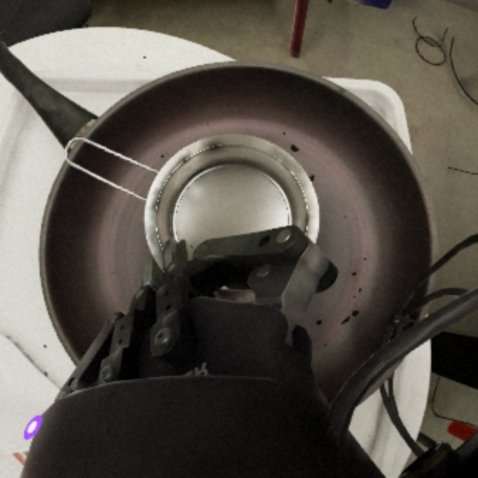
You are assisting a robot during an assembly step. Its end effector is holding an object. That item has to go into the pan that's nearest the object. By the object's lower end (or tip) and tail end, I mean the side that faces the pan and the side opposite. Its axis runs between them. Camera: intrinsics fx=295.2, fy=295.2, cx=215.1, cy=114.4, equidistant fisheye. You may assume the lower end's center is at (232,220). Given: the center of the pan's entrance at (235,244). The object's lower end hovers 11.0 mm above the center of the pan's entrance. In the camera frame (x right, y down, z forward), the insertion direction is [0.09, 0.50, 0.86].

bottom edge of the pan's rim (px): (235,440)
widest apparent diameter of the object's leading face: 125 px
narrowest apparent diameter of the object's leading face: 121 px
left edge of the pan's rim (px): (45,231)
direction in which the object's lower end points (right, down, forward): [0.06, 0.46, 0.89]
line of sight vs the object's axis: 7°
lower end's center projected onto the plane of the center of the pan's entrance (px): (232,223)

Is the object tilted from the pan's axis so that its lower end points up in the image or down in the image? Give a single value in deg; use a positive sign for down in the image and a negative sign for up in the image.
-3

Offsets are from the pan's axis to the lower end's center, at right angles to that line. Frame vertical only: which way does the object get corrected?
Toward the bottom

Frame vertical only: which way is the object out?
Toward the top
